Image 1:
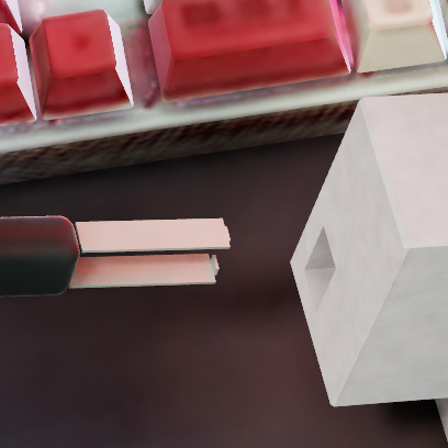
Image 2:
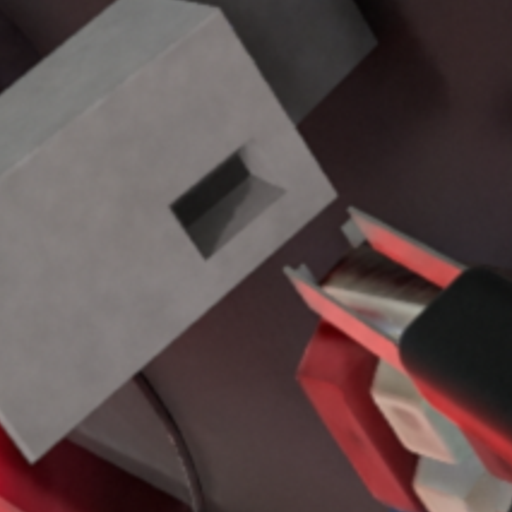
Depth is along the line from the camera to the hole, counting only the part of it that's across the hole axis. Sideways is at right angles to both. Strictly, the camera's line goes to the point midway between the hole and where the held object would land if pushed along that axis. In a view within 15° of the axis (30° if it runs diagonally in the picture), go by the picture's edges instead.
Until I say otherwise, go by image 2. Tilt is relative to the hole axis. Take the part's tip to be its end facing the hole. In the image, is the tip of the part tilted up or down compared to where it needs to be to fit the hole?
up
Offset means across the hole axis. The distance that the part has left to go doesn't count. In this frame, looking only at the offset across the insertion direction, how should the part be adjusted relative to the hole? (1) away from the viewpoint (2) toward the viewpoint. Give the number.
2
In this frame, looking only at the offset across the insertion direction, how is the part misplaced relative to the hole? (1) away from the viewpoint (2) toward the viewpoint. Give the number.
1
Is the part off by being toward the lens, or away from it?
Away from the lens, 7.1 mm.
